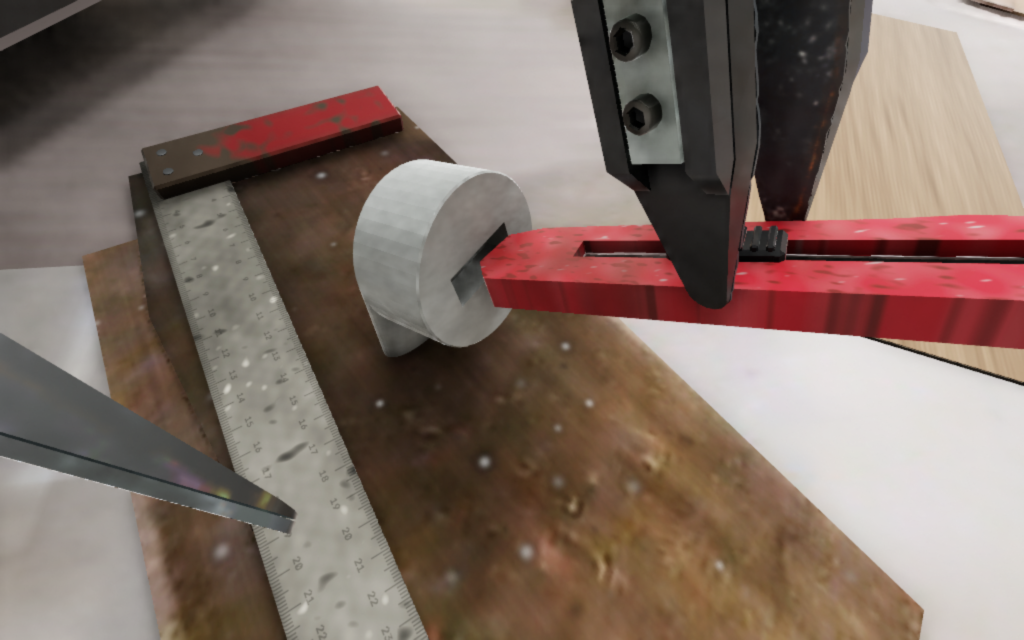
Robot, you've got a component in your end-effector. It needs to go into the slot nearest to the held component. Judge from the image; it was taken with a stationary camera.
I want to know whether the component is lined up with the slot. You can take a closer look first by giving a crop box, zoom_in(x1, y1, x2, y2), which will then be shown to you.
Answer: zoom_in(380, 50, 860, 530)
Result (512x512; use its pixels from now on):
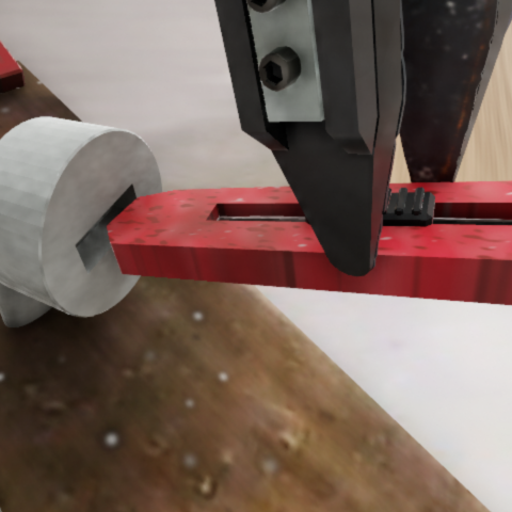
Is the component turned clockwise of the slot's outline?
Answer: Yes.
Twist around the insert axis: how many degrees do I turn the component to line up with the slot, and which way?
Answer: 8°, counterclockwise
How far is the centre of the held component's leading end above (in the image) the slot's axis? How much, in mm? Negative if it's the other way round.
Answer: 0.0
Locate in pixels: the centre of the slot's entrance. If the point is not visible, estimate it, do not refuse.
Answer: (110, 227)
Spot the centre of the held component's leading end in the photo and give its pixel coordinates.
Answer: (120, 230)
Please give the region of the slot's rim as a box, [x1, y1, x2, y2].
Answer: [75, 183, 141, 274]
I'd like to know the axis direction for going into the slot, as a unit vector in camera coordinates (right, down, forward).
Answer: [-0.81, -0.30, 0.51]
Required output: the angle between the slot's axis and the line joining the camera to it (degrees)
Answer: 54
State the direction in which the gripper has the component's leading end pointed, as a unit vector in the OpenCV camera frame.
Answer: [-0.85, -0.09, 0.52]
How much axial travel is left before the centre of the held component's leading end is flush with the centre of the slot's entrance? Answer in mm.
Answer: 3.9 mm
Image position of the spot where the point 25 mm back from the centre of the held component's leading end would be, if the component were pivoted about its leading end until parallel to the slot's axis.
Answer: (196, 254)
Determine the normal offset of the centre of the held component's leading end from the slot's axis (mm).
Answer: 0.2
